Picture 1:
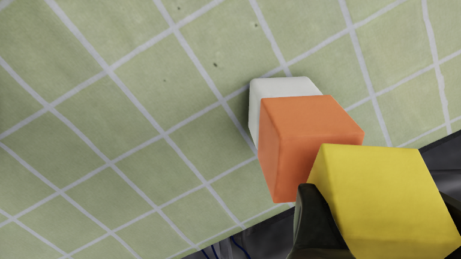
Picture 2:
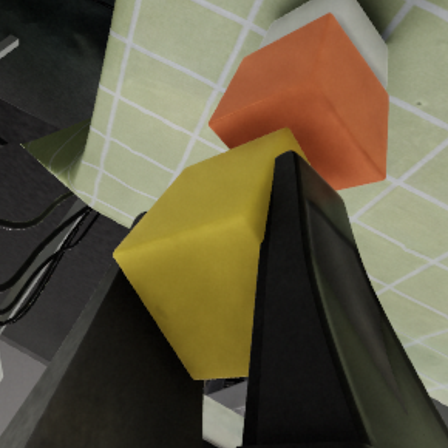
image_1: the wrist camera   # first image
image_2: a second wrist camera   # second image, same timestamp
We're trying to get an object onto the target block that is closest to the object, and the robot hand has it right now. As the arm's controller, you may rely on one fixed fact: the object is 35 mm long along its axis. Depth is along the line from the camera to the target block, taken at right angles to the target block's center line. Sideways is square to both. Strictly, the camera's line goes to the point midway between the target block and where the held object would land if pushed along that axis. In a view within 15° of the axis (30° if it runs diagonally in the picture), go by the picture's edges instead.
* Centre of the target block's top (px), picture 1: (317, 170)
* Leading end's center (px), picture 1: (354, 173)
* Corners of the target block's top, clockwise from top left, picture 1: (280, 137), (367, 132), (349, 198), (273, 205)
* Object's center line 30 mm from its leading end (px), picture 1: (376, 248)
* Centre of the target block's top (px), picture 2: (291, 152)
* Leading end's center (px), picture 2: (264, 200)
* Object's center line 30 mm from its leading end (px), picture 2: (224, 288)
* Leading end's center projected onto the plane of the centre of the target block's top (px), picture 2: (272, 173)
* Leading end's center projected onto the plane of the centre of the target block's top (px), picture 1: (343, 158)
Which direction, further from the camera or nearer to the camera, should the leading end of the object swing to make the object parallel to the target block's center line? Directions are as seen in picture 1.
Further
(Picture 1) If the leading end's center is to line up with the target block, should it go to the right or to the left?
Left
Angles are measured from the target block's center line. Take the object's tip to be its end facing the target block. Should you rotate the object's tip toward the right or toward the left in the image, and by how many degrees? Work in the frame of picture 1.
Toward the left, 15°
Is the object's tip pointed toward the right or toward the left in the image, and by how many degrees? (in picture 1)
Toward the right, 15°
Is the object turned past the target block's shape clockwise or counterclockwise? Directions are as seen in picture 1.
clockwise
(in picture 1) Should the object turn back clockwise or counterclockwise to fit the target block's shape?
counterclockwise
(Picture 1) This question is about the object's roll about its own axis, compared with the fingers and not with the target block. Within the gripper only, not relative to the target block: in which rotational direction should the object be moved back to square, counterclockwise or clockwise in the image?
Counterclockwise
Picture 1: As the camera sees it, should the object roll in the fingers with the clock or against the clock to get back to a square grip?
against the clock
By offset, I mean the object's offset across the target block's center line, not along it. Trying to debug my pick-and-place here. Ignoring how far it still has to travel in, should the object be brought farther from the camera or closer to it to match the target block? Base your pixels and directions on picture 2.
Closer
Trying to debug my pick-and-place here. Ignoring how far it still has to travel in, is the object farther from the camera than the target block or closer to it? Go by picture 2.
Farther
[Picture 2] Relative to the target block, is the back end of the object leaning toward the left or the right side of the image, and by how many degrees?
Toward the left side, 4 degrees
